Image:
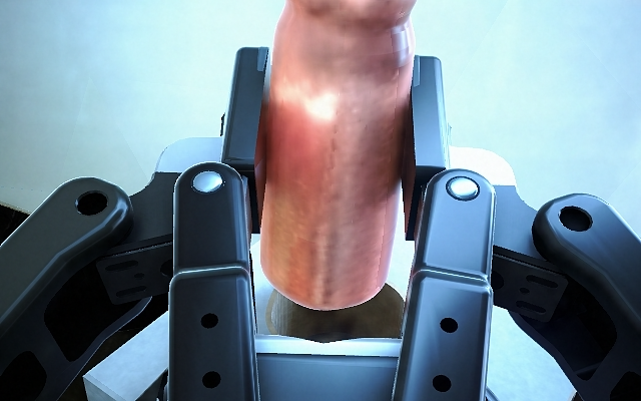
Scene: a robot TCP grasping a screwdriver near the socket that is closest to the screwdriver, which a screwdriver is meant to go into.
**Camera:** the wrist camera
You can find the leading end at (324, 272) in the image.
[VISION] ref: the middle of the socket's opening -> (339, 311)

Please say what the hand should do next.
Move the screwdriver 5 mm right. Then guide it straight in.
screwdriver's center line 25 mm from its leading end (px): (332, 191)
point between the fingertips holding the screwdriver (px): (337, 81)
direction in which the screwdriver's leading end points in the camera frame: [-0.06, 0.82, 0.58]
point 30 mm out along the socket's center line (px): (347, 221)
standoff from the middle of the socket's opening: 14 mm
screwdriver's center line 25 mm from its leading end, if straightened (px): (330, 191)
